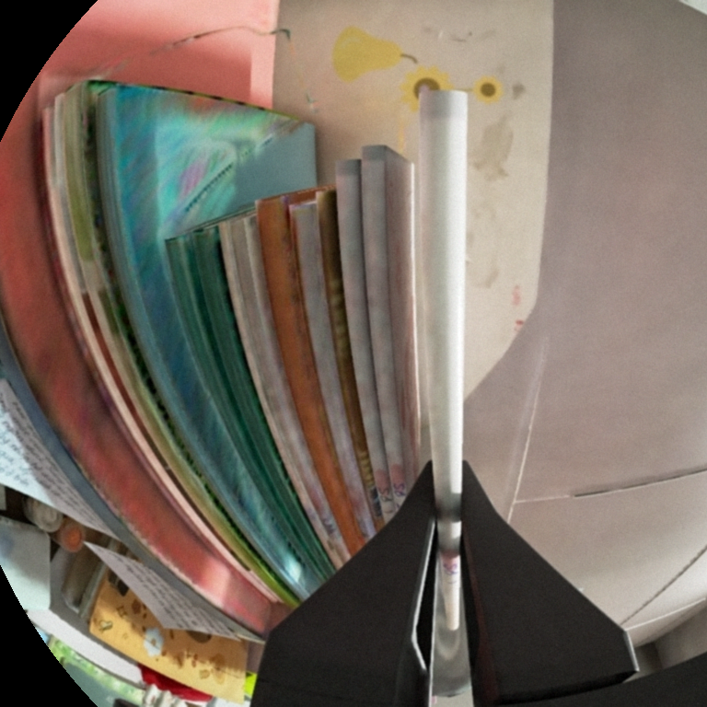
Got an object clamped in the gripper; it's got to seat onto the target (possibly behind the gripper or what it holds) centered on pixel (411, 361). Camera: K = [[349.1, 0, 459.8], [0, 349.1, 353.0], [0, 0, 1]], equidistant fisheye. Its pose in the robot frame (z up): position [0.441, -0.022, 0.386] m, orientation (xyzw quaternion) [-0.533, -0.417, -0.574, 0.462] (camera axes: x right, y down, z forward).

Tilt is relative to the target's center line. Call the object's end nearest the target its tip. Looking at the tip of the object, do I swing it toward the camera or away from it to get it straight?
Toward

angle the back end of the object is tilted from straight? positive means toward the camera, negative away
+3°

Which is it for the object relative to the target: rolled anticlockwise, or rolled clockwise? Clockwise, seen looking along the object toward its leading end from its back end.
anticlockwise

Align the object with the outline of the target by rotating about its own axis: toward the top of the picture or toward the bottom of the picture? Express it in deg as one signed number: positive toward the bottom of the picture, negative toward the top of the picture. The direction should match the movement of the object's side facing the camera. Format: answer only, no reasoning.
-3

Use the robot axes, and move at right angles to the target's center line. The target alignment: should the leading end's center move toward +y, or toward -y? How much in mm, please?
+y, 36 mm

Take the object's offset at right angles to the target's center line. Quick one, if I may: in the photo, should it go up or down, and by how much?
Up, 14 mm

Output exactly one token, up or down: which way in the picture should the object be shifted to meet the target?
up

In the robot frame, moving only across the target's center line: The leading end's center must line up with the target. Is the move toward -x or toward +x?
-x

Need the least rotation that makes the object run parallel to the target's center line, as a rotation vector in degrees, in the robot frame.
[-3, 0, 0]

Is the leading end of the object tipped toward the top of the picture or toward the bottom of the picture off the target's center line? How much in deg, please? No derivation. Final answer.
up, 1°

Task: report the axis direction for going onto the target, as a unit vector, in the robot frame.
[0.00, 0.00, -1.00]
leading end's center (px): (442, 388)
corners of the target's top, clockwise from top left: (387, 142), (415, 163), (420, 419), (420, 582)
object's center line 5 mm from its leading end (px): (452, 388)
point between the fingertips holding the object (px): (448, 474)
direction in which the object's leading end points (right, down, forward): [-1.00, 0.01, -0.03]
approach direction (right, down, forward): [-1.00, 0.01, -0.09]
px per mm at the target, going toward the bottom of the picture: 1.8
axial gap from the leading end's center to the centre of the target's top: 16 mm
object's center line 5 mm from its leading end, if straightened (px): (452, 388)
